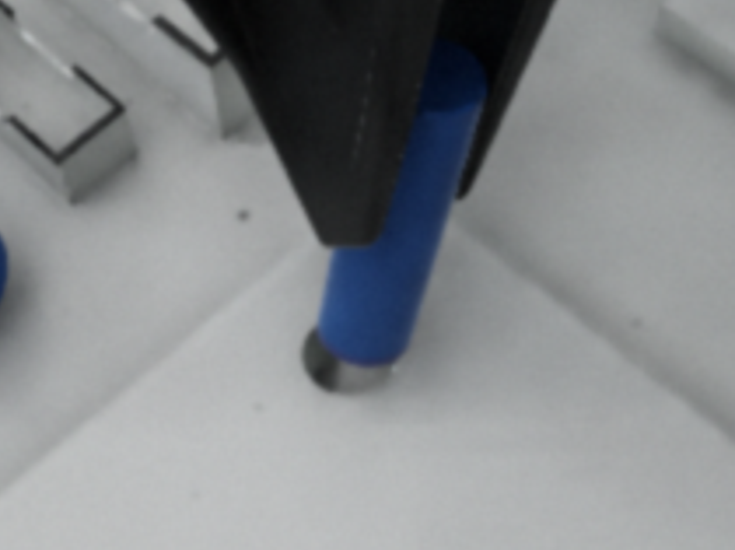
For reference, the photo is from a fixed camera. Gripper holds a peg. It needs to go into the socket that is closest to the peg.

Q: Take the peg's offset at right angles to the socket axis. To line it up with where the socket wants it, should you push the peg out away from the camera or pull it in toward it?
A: Push out
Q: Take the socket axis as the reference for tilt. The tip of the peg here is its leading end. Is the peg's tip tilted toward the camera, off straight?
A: Yes.
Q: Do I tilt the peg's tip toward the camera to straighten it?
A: No.
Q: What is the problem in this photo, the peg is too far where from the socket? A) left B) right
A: B
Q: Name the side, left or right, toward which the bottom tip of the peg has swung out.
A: left
